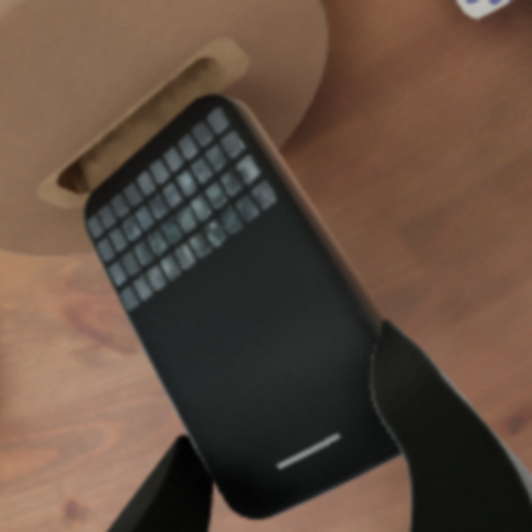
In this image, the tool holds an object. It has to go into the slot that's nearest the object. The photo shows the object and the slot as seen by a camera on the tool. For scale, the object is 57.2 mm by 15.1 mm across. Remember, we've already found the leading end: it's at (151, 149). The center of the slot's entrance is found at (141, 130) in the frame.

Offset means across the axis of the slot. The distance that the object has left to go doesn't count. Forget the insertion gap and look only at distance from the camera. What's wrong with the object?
Too close to the camera.

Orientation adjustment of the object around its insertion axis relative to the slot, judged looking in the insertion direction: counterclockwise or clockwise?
clockwise

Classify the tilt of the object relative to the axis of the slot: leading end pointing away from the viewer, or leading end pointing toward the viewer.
toward

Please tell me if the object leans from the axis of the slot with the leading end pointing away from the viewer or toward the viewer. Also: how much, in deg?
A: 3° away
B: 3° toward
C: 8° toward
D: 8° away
C

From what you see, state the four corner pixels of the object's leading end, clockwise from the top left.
(80, 198), (202, 87), (227, 96), (108, 200)

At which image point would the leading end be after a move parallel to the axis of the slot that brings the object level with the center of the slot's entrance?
(139, 126)

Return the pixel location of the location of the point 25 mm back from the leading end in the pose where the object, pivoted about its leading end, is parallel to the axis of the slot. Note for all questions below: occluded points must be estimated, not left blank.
(190, 220)

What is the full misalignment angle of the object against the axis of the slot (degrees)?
8°
